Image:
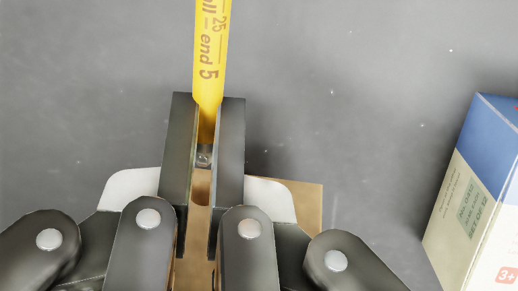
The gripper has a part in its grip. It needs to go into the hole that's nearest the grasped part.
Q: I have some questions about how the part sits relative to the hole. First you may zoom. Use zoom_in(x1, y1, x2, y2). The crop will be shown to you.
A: zoom_in(130, 90, 310, 270)
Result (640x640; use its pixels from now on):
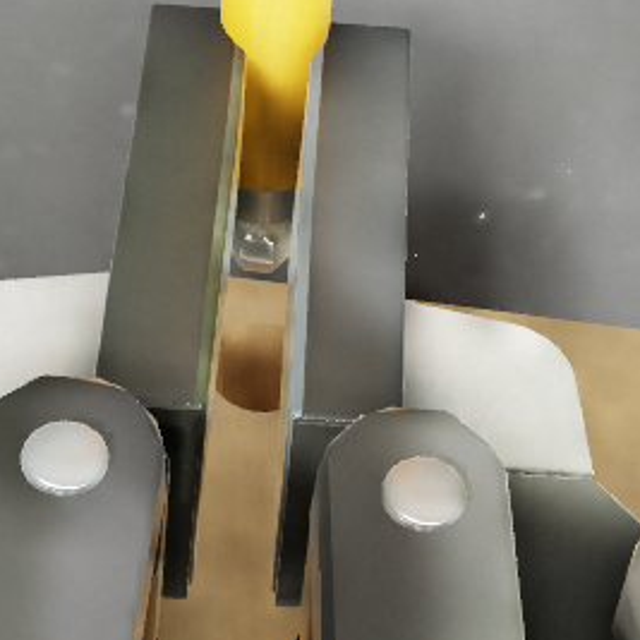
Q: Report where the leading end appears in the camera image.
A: (259, 254)
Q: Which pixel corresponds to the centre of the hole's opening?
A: (262, 366)
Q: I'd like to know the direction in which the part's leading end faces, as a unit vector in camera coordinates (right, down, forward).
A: [-0.11, 0.67, 0.74]
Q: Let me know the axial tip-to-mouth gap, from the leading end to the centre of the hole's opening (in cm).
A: 2.14 cm
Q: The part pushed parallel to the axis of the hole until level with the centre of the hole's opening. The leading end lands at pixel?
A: (253, 403)
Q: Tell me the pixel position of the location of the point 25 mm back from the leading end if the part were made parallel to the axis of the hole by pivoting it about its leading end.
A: (269, 39)
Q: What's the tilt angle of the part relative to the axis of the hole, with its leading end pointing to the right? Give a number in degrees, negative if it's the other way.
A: -1
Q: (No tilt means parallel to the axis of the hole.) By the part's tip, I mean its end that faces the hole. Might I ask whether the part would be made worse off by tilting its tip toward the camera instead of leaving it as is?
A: Yes
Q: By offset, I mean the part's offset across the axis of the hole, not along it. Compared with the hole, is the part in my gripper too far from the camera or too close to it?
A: It's too close to the camera.
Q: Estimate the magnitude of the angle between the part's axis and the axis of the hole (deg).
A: 3°
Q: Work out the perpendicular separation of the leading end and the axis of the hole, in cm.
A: 0.39 cm
